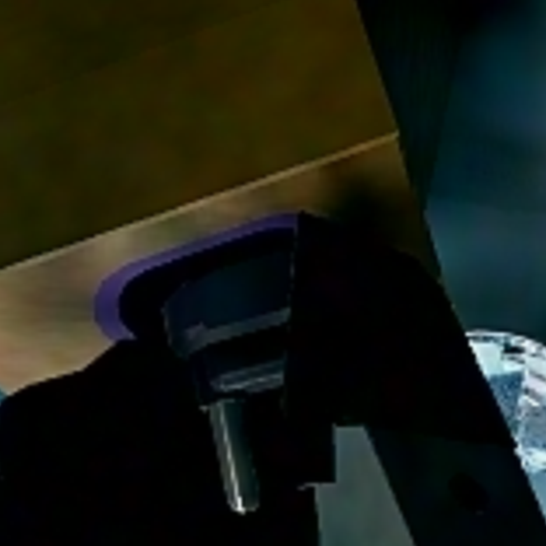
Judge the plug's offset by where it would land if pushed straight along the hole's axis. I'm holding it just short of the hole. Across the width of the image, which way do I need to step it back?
To the left.
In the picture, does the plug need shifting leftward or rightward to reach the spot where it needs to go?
It needs shifting leftward.
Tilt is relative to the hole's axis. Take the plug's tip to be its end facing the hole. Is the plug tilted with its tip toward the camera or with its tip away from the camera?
It's tilted 13.4° with its tip toward the camera.
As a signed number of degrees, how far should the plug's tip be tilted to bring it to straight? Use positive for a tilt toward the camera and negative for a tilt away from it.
-13.4°
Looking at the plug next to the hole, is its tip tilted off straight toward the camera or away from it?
Its tip is tilted off toward the camera.
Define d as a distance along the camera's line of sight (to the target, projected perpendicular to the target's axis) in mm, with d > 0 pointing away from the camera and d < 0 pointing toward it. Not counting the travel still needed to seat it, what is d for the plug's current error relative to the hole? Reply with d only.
-7.9
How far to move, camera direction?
7.9 mm away from the camera.
